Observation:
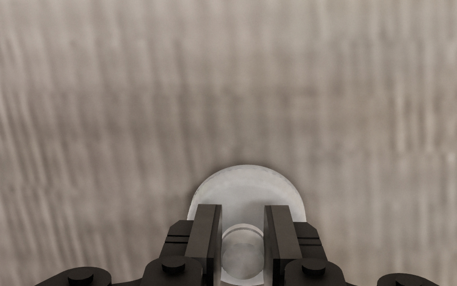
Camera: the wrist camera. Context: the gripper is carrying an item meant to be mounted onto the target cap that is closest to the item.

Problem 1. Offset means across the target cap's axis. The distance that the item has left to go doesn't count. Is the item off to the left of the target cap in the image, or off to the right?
It's off to the left.
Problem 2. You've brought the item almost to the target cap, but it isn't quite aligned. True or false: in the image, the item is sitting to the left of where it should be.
True
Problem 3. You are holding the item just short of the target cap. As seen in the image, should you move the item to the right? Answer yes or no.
Yes
